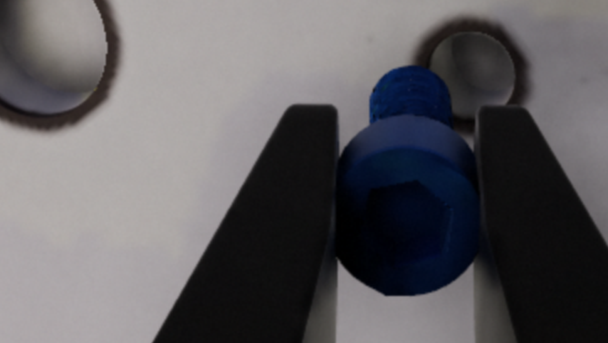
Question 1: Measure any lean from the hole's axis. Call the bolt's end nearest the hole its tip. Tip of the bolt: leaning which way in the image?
Left

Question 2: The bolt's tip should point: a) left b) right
b

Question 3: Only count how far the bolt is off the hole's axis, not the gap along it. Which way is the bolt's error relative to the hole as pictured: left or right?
Left
